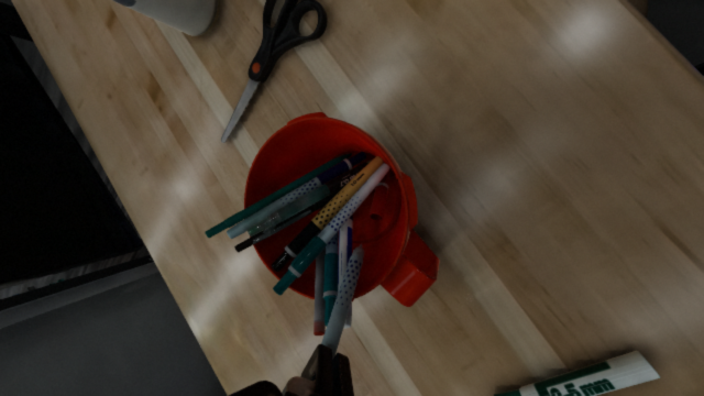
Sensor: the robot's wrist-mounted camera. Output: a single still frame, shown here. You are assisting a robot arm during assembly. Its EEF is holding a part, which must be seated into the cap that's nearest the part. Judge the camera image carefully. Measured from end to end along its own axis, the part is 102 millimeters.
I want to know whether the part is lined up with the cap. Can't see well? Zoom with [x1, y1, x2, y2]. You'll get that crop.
[320, 210, 440, 330]
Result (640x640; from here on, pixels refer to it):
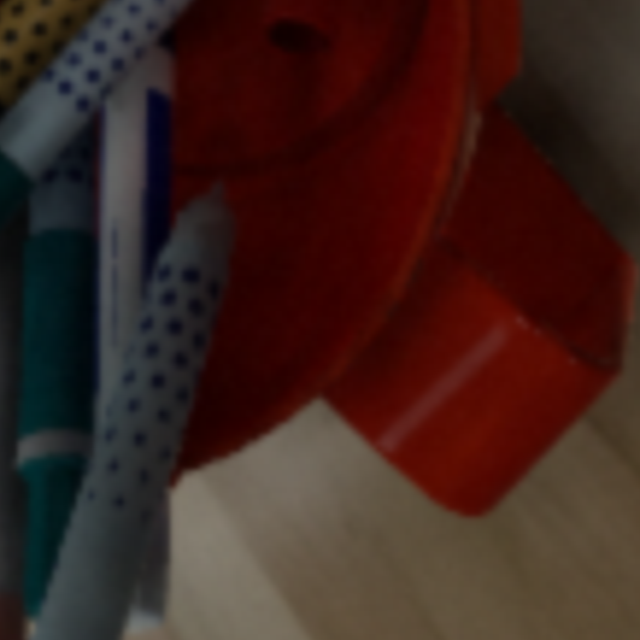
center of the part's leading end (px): [221, 180]
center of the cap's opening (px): [298, 39]
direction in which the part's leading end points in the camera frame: [0.27, -0.64, 0.72]
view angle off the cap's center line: 58 deg
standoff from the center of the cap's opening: 2.6 cm
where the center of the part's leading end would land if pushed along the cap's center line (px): [257, 32]
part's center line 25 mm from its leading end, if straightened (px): [182, 344]
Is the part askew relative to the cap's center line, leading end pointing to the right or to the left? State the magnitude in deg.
3 deg right
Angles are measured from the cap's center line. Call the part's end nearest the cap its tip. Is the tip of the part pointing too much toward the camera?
No
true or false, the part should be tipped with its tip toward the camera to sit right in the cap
true
